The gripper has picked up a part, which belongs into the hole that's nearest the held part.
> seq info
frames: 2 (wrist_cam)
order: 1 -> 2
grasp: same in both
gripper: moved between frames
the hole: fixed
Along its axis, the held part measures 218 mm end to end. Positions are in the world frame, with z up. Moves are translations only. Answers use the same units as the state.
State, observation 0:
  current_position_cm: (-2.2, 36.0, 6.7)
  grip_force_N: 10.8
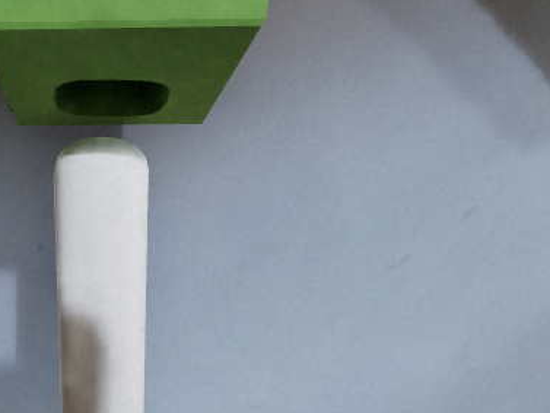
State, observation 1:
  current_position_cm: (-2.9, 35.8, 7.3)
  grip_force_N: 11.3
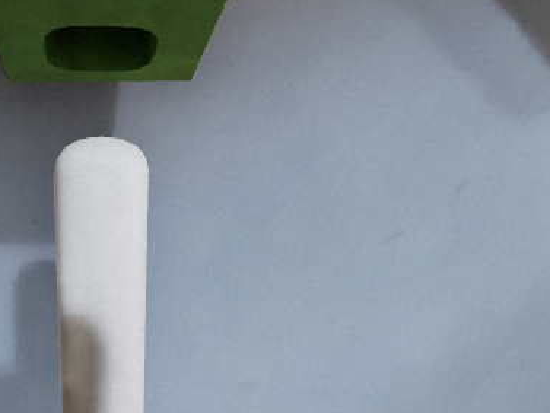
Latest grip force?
11.3 N
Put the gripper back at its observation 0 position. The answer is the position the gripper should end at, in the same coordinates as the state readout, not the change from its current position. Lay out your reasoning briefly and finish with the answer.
Now at (-2.9, 35.8, 7.3)
Move by (0.7, 0.2, -0.6)
x: -2.9 + 0.7 = -2.2
y: 35.8 + 0.2 = 36.0
z: 7.3 - 0.6 = 6.7
=> (-2.2, 36.0, 6.7)
